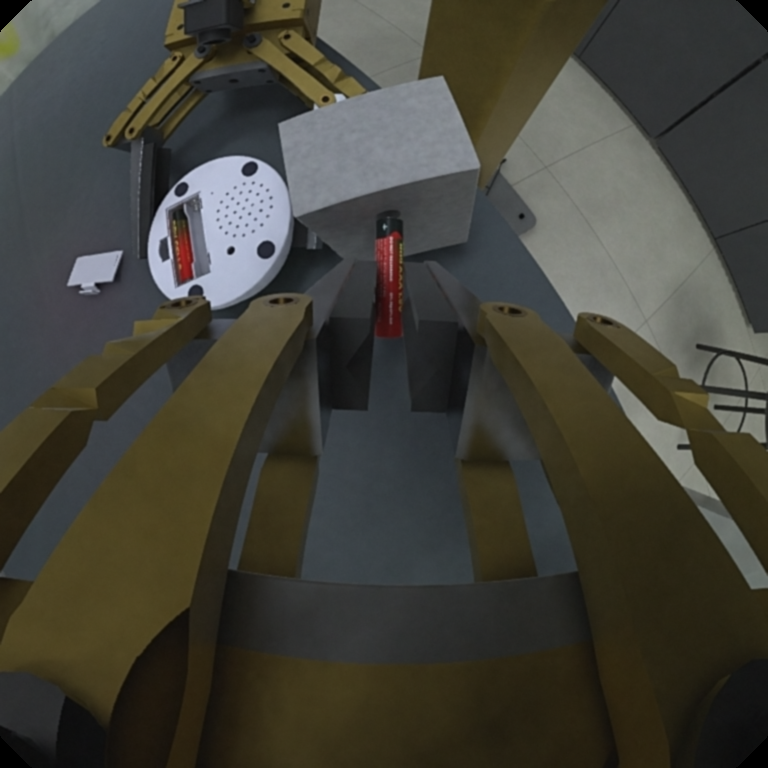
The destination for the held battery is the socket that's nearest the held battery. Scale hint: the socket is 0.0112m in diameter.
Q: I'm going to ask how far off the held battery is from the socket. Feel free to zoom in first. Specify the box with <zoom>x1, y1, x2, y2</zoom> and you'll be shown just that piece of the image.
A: <zoom>320, 160, 500, 340</zoom>
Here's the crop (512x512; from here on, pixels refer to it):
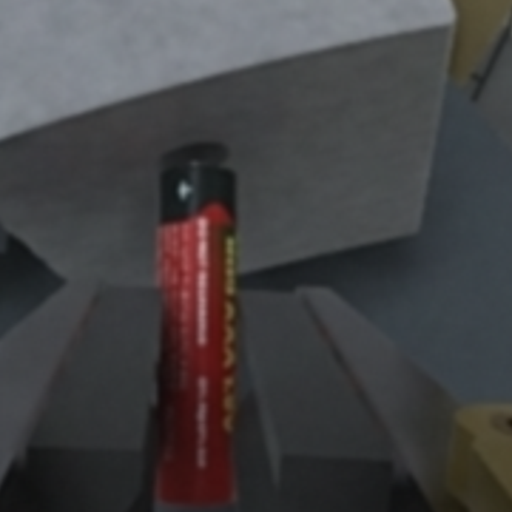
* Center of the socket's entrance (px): [191, 160]
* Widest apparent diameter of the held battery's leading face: 80 px
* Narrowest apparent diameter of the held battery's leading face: 18 px
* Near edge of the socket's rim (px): [187, 144]
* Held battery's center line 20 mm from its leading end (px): [196, 315]
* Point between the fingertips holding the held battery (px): [198, 367]
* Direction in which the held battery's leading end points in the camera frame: [0.01, -0.97, -0.23]
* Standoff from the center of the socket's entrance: 4 mm
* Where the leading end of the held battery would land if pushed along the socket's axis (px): [190, 136]
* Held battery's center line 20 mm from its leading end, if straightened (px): [234, 307]
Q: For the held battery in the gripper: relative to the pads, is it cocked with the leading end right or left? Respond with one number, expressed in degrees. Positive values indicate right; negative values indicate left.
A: -2
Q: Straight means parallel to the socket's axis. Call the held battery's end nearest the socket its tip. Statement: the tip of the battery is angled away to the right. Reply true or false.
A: true
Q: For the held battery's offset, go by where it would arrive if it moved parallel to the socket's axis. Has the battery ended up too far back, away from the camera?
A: No
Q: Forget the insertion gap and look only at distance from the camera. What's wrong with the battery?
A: Too close to the camera.
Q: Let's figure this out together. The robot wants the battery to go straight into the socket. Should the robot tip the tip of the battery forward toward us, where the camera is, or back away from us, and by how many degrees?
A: Back away from us, 9 degrees.
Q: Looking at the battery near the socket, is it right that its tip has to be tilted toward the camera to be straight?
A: No
